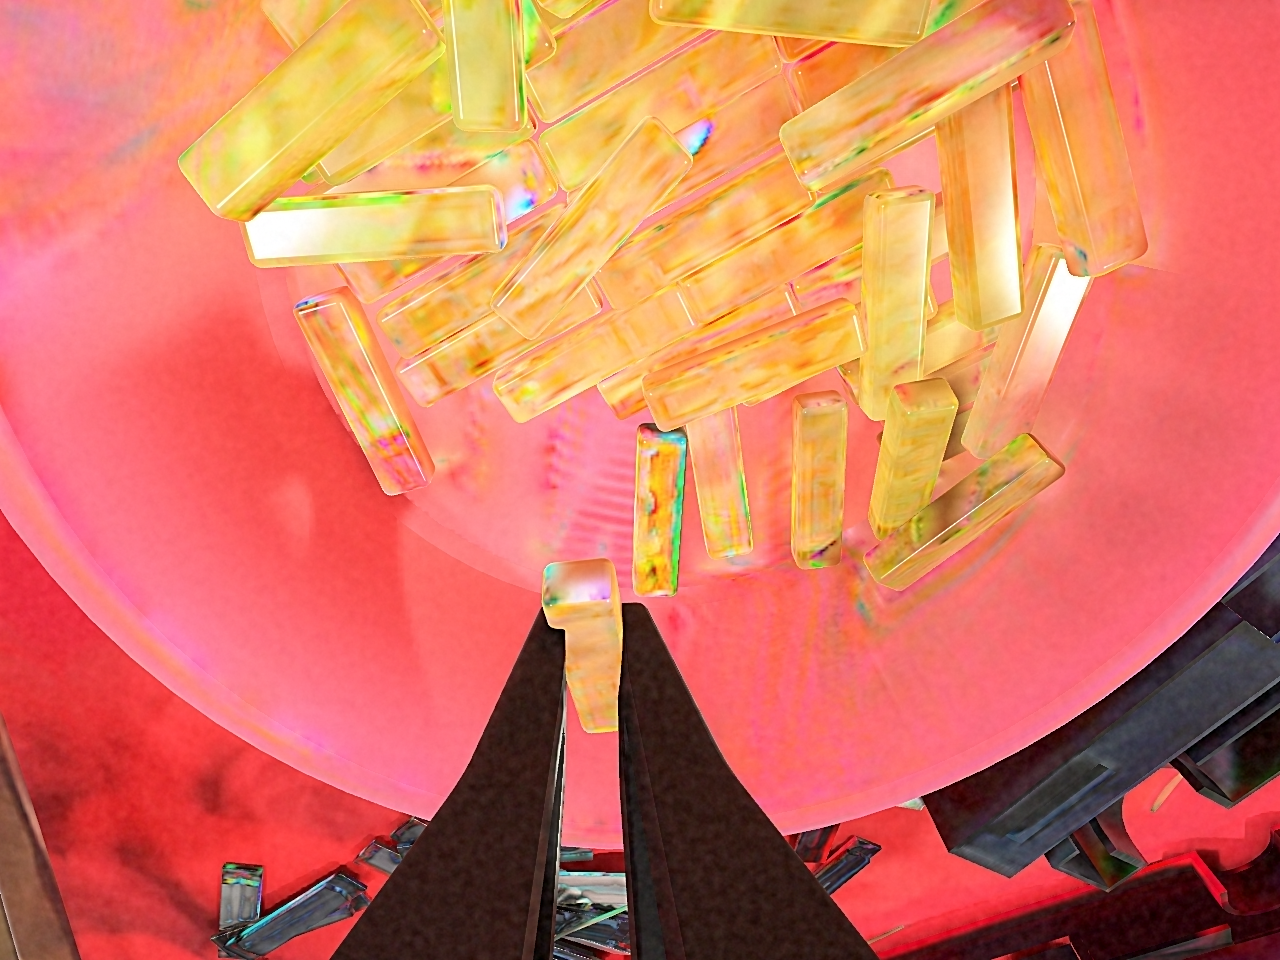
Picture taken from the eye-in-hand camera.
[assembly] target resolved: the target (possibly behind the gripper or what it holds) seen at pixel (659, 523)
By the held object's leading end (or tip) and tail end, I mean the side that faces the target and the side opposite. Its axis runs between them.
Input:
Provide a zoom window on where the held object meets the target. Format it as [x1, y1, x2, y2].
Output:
[300, 150, 950, 800]
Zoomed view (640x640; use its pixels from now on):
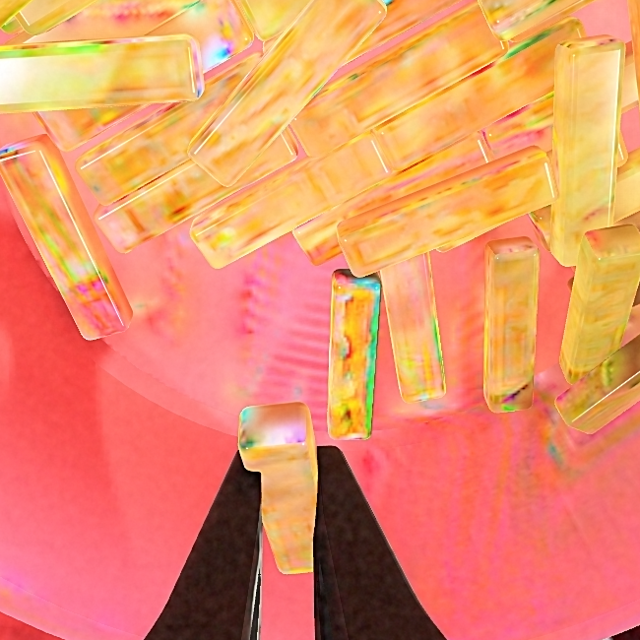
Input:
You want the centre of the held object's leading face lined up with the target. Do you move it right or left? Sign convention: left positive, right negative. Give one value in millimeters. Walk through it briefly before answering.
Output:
Leading end at x=291, y=475, target at x=354, y=367
Gap along the axis ≈ 35.5 mm
Pushed straight on, it lands at x=288, y=352
Its miss has a component of 64.2 px left
Scale that way ≈ 5.16 px/mm
Offset = 64.2 / 5.16 = 12.4 mm
Answer: -12.4
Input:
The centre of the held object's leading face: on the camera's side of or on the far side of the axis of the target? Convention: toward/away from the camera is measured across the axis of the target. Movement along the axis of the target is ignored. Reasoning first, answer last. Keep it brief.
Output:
Leading end at x=291, y=475, target at x=354, y=367
Gap along the axis ≈ 35.5 mm
Pushed straight on, it lands at x=288, y=352
Its miss has a component of 22.2 px towards the camera
Scale that way ≈ 4.4 px/mm
Offset = 22.2 / 4.4 = 5.0 mm
Answer: Camera's side
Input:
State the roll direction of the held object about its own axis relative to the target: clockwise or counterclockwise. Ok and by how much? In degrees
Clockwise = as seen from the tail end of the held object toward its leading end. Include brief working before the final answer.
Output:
Across its leading end, its midline runs from x=260, y=478 to x=322, y=472
Matched to the target, that would run from x=260, y=475 to x=322, y=474
So it's rolled about 8° counterclockwise
Answer: Counterclockwise, 8°
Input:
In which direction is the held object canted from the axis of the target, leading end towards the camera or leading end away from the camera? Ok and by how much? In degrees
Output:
Towards, 17°
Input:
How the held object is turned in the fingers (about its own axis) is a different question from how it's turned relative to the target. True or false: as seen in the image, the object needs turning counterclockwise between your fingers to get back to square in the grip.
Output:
False
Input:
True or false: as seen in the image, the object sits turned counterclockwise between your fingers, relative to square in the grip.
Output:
True
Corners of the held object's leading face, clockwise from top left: x=237, y=402, x=308, y=395, x=332, y=531, x=278, y=536
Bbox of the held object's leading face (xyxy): [237, 395, 332, 536]
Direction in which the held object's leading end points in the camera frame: [-0.06, -0.72, 0.69]
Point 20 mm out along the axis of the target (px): x=365, y=429
